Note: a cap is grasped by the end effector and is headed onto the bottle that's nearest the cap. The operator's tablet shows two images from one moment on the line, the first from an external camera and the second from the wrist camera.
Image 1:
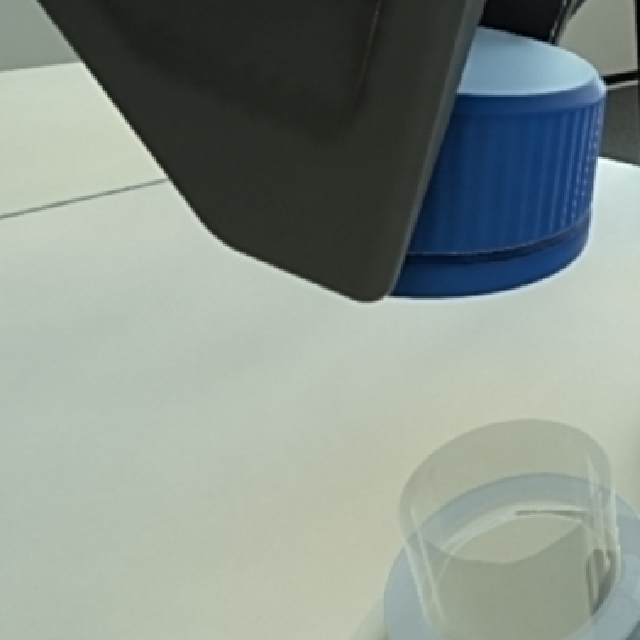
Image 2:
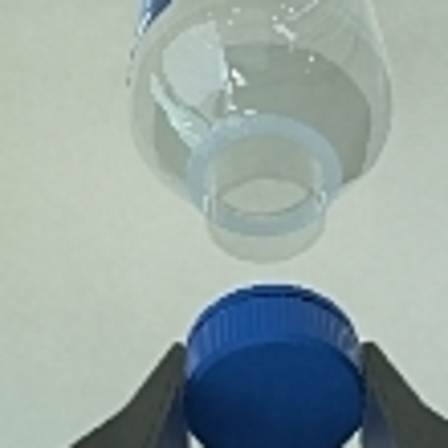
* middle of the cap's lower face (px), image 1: (425, 216)
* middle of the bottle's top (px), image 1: (507, 485)
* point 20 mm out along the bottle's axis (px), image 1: (480, 333)
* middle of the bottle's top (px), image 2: (265, 219)
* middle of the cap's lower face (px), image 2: (272, 355)
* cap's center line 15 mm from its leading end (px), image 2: (275, 409)
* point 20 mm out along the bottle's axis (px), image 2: (269, 291)
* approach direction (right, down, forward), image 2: [-0.03, -0.48, 0.88]
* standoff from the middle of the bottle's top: 32.7 mm
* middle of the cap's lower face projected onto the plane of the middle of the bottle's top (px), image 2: (266, 231)
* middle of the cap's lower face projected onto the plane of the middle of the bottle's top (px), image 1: (479, 485)
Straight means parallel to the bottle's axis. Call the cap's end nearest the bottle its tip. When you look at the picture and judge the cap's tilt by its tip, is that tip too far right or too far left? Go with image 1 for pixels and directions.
The tip is too far left.
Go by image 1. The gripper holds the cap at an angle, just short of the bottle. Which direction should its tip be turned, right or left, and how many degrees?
Right, 11 degrees
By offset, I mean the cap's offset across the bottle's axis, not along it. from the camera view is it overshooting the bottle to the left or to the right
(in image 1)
to the left
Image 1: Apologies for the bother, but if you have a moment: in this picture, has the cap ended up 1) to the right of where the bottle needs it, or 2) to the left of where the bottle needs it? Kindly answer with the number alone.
2
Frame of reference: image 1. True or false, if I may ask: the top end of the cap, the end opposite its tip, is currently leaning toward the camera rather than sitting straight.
True
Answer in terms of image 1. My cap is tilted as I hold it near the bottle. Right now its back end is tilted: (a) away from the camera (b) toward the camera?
b
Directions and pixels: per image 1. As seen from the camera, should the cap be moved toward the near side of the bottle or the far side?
near
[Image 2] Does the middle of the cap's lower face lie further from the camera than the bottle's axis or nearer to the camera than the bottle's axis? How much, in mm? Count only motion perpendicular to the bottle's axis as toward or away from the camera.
further, 3.2 mm
